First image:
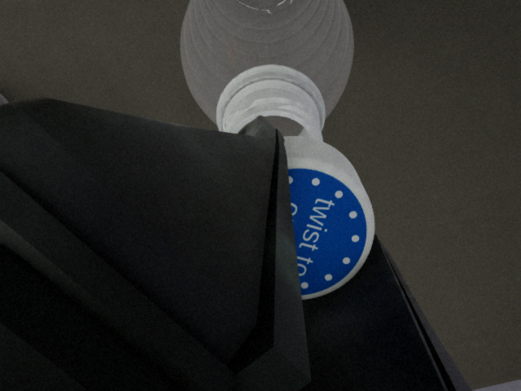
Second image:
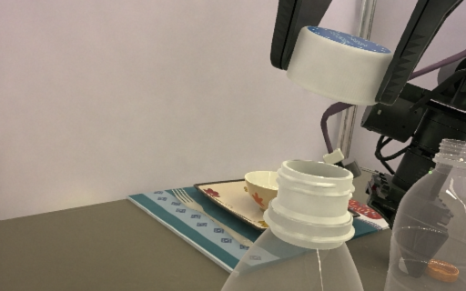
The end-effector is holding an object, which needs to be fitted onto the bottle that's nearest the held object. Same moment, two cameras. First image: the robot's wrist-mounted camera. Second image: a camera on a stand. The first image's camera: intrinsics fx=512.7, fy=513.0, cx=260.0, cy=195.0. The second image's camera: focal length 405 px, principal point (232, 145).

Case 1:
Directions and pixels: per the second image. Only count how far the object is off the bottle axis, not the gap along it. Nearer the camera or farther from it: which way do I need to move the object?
Farther from it.
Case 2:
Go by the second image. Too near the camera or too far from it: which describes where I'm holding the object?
Too near the camera.
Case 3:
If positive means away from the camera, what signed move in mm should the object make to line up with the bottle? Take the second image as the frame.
+5.5 mm
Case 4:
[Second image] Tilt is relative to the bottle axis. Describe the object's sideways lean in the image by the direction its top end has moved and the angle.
Right, 10°
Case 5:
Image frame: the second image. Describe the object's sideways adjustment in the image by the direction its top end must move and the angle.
Left, 10°
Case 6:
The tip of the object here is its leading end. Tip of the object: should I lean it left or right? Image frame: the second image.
Right.
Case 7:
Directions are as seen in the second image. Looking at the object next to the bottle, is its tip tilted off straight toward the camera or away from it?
Its tip is tilted off away from the camera.
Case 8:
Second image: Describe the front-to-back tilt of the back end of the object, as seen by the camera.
Leaning toward the camera
